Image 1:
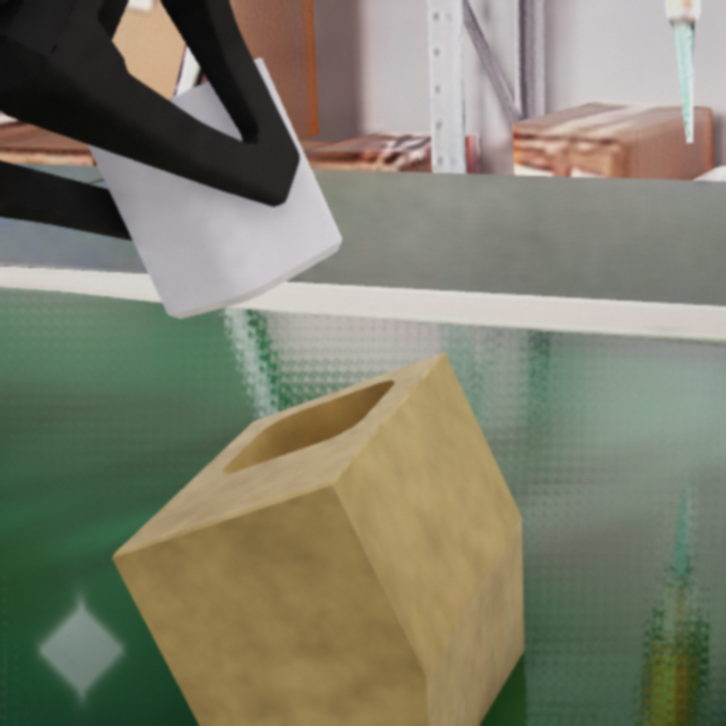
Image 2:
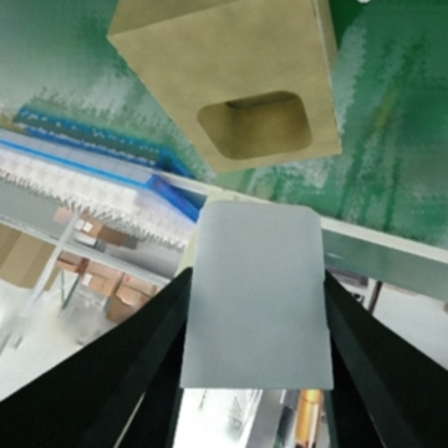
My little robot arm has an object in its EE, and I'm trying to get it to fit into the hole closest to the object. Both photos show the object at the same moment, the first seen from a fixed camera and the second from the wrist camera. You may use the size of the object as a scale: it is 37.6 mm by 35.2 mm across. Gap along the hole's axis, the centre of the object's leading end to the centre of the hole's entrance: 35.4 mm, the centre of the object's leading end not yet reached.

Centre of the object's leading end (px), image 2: [256, 222]
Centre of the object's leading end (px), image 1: [257, 284]
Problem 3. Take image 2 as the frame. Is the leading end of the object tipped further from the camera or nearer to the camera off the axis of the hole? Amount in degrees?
Nearer, 0.7°
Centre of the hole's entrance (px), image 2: [257, 129]
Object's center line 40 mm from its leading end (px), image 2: [253, 356]
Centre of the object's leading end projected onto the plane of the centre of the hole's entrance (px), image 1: [322, 416]
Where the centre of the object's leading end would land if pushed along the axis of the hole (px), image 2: [256, 137]
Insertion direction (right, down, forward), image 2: [-0.01, -0.85, 0.53]
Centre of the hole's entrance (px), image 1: [309, 426]
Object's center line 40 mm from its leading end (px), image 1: [186, 127]
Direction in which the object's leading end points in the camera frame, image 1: [0.40, 0.90, 0.19]
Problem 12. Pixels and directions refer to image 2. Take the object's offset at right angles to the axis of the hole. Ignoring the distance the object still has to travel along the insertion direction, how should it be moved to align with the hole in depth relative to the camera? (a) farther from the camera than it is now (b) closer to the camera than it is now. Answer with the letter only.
b
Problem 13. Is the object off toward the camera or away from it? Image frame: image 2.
away
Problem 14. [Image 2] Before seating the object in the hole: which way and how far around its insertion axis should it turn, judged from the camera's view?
counterclockwise 25.0°
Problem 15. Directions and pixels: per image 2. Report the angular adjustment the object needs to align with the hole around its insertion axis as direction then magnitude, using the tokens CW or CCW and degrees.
CCW 25.0
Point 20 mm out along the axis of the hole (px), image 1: [272, 351]
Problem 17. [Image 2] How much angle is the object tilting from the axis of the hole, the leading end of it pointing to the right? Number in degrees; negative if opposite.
1.1
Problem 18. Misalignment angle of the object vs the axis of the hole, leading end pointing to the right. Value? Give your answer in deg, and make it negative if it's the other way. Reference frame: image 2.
1.1
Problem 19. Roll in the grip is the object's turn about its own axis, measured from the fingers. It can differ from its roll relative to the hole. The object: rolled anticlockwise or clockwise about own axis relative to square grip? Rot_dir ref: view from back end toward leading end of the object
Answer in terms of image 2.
Clockwise
